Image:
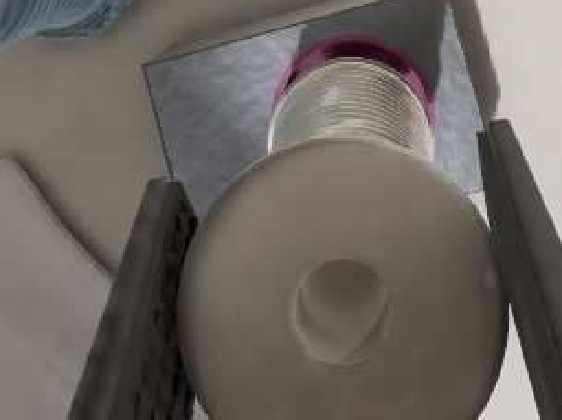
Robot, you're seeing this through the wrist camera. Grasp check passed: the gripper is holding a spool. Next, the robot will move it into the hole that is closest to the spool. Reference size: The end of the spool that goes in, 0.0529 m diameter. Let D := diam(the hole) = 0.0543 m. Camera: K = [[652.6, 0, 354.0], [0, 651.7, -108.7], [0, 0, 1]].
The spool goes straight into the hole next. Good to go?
No. Tilt the spool's tail end 5° away from the viewer, pivoting on its leading end. Move the spool 1 mm to the right and 1 mm away from the viewer. Then push it straight in.
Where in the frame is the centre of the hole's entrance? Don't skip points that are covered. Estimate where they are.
(353, 117)
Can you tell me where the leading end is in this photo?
(351, 141)
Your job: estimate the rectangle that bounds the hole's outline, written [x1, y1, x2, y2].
[278, 41, 428, 193]
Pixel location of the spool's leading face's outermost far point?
(348, 228)
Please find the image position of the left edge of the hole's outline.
(278, 114)
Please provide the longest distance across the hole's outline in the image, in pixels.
152
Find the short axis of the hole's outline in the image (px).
150
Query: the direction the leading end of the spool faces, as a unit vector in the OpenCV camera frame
[0.01, 0.12, 0.99]
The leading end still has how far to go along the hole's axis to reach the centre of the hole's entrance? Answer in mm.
27 mm
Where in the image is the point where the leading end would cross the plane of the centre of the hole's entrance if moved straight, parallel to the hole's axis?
(351, 115)
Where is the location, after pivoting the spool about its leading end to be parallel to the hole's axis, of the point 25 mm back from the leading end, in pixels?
(350, 172)
